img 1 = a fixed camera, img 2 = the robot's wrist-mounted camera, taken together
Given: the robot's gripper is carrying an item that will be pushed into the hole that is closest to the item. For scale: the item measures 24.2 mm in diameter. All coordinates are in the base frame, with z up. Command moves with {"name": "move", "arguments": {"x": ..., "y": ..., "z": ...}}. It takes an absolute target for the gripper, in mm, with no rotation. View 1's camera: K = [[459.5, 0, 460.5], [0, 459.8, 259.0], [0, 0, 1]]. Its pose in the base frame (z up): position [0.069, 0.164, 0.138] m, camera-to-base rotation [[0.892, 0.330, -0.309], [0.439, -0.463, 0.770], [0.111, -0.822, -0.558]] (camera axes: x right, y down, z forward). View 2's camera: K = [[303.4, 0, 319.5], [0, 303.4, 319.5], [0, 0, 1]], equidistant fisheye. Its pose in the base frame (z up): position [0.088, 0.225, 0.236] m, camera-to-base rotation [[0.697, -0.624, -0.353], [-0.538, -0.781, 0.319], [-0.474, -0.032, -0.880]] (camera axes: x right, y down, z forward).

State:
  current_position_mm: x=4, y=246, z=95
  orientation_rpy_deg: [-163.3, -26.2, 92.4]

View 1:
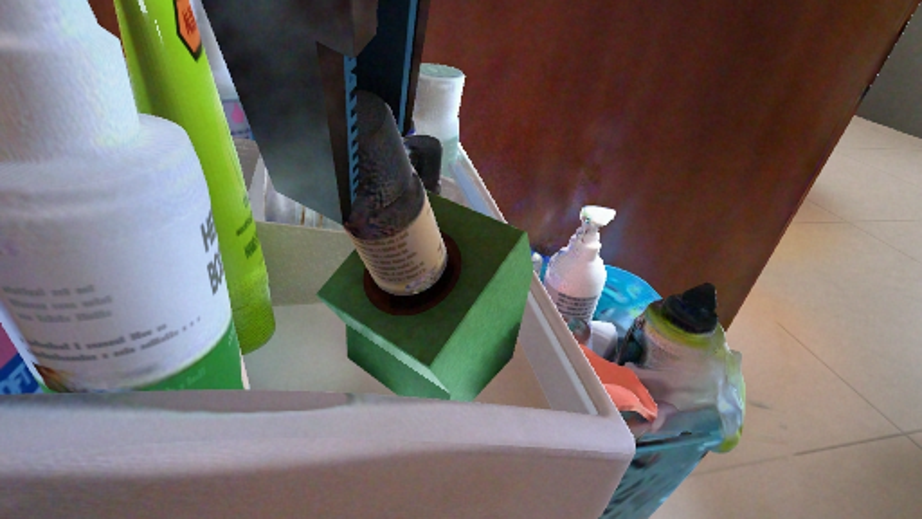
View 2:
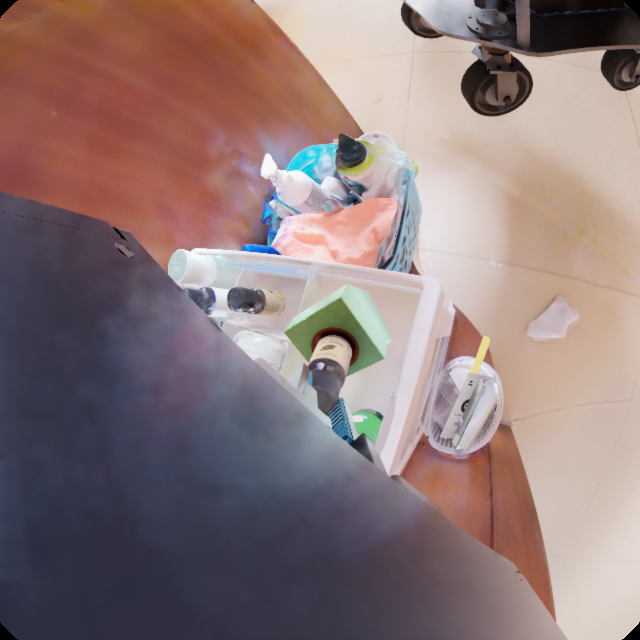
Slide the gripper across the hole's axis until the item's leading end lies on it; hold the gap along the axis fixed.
{"name": "move", "arguments": {"x": 4, "y": 246, "z": 95}}
